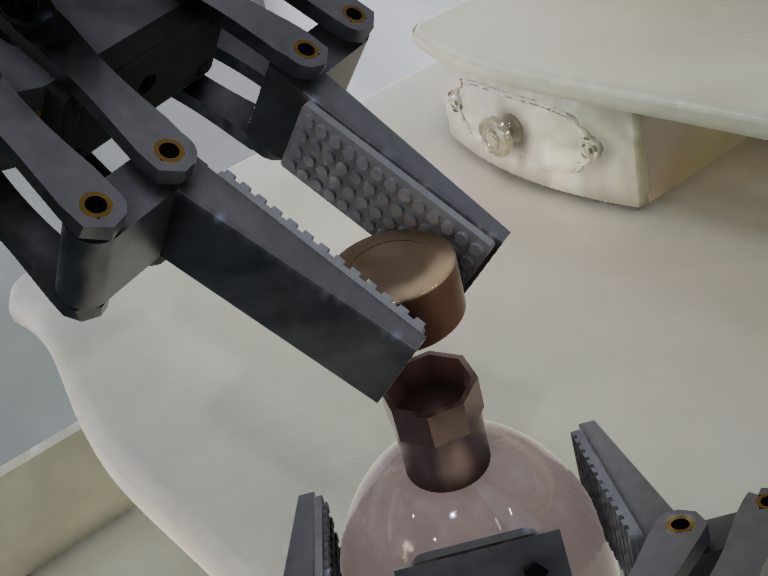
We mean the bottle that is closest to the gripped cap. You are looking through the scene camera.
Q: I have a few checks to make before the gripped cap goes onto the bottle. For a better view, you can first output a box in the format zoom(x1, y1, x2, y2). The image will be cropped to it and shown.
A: zoom(310, 220, 530, 440)
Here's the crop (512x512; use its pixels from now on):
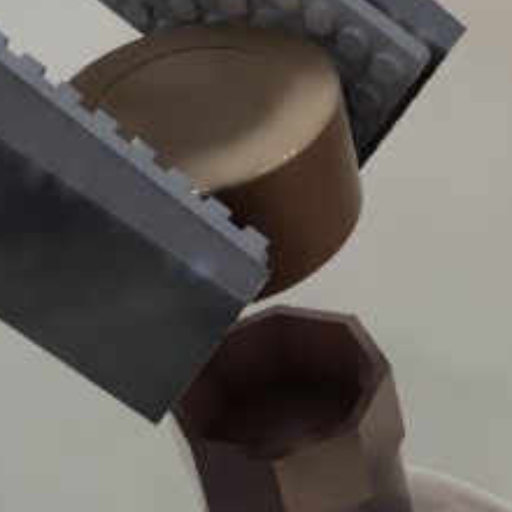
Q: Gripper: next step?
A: Move the gripped cap 1.6 mm right and 1.7 mm towards the camera. Then push it straight on.
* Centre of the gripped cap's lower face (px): [217, 221]
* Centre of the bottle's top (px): [274, 380]
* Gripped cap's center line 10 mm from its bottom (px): [195, 139]
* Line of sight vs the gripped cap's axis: 54 deg
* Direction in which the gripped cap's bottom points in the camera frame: [0.21, 0.80, 0.56]
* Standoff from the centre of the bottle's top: 20.1 mm
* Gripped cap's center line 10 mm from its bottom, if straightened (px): [195, 140]
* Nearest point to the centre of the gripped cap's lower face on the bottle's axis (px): [235, 228]
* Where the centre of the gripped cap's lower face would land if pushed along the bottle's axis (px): [257, 373]
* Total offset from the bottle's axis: 2.3 mm
